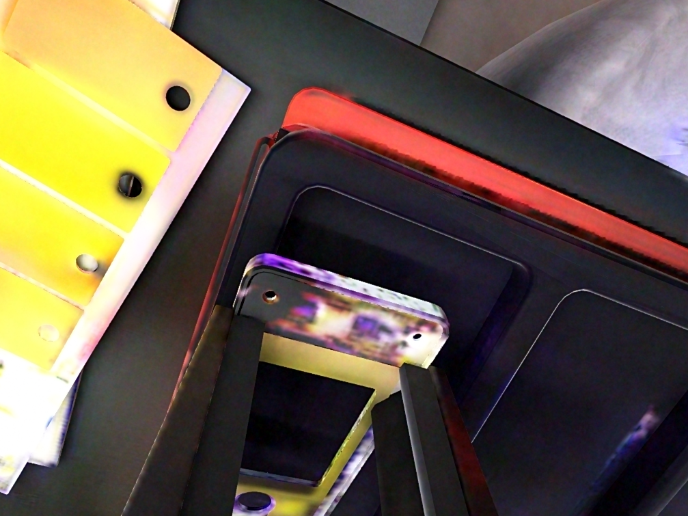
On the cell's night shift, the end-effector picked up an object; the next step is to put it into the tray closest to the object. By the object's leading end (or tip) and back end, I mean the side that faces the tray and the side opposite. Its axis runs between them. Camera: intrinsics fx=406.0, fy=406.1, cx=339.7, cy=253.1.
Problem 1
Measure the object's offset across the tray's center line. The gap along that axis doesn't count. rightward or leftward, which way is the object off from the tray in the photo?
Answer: leftward
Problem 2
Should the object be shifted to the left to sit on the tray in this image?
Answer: No
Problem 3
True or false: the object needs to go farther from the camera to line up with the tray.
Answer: True
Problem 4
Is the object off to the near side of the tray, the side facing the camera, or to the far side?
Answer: near
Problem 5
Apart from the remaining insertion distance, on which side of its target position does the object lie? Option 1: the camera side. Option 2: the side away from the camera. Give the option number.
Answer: 1
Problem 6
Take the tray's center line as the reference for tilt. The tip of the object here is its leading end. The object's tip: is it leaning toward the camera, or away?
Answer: toward
